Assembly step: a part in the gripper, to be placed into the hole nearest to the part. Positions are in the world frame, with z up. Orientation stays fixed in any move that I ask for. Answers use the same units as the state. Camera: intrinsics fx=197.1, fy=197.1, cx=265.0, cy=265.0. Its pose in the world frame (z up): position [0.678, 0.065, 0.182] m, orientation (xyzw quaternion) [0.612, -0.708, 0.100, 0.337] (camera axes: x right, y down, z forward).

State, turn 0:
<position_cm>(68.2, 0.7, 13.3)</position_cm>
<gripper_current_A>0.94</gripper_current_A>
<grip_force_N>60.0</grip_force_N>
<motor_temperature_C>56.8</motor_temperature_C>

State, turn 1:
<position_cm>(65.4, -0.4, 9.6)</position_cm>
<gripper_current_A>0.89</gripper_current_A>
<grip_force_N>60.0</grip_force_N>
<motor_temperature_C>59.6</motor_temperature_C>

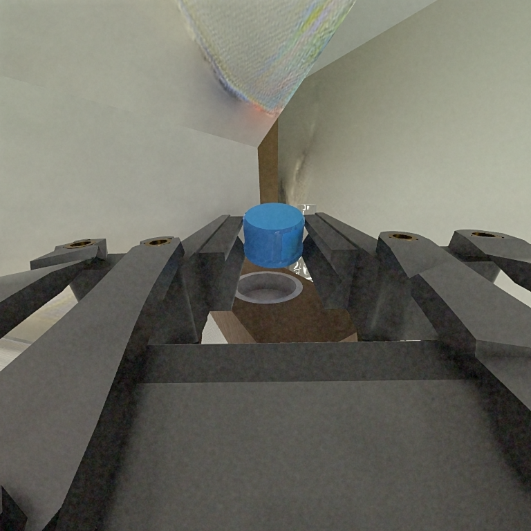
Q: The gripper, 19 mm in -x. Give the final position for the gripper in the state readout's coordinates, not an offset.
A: (63.5, -0.4, 9.6)
